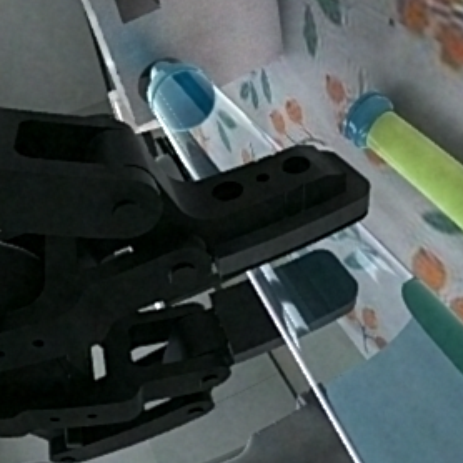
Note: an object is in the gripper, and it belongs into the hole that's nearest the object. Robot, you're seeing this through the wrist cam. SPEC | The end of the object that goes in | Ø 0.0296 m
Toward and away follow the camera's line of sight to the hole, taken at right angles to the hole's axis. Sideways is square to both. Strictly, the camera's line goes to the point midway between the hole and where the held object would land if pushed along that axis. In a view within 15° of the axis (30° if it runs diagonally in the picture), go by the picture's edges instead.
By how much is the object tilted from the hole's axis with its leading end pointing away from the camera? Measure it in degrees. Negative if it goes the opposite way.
+15

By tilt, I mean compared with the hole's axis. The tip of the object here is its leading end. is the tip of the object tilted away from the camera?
yes

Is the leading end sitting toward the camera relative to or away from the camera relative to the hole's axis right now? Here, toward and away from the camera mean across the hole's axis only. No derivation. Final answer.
toward

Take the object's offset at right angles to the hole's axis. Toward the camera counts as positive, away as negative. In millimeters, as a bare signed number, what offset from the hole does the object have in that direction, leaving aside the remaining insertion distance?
7.9

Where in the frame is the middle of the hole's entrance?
[163, 81]

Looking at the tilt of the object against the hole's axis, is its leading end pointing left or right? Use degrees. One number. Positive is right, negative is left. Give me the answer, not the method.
0

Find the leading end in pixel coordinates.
[161, 71]

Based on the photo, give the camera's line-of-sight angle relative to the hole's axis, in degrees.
38°

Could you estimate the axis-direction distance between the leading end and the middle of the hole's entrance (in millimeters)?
1.8 mm

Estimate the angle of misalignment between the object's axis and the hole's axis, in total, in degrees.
15°
